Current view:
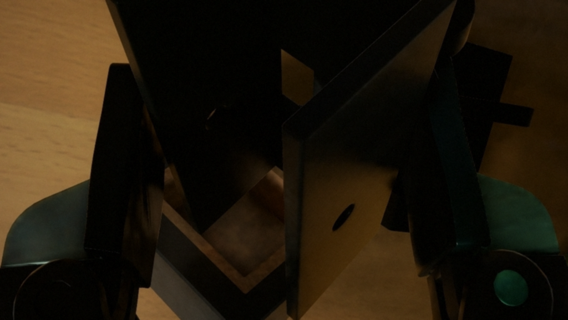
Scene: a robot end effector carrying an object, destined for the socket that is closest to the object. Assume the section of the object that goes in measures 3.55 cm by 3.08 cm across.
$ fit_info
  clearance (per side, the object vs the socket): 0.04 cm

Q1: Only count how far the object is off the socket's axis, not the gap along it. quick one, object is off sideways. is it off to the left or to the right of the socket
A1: to the right
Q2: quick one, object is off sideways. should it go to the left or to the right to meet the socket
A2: to the left
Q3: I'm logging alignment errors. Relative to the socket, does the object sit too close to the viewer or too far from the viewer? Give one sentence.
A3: It sits too close to the viewer.
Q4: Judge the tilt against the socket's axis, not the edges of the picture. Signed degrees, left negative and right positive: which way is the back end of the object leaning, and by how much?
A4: -10°
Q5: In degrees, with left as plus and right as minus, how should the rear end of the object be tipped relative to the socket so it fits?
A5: -10°
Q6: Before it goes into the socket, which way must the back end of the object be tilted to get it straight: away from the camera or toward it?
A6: The back end must be tilted 13° away from the camera.
